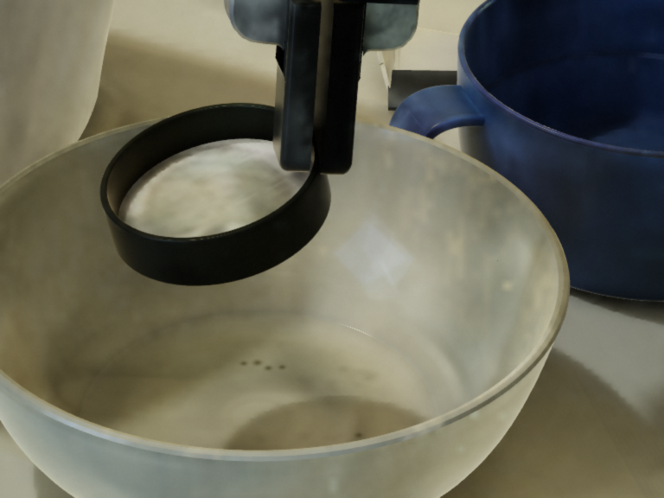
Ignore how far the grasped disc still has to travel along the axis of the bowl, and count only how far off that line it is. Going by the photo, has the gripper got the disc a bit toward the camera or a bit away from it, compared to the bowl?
A bit toward the camera, 2 mm.

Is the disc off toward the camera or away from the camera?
toward the camera

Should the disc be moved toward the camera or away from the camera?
away from the camera

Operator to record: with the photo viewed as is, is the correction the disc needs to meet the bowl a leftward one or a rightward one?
Rightward

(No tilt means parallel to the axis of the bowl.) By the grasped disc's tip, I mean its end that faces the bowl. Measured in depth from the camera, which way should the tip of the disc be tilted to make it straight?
Toward the camera

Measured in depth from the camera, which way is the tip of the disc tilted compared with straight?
Away from the camera

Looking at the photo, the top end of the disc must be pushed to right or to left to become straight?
right
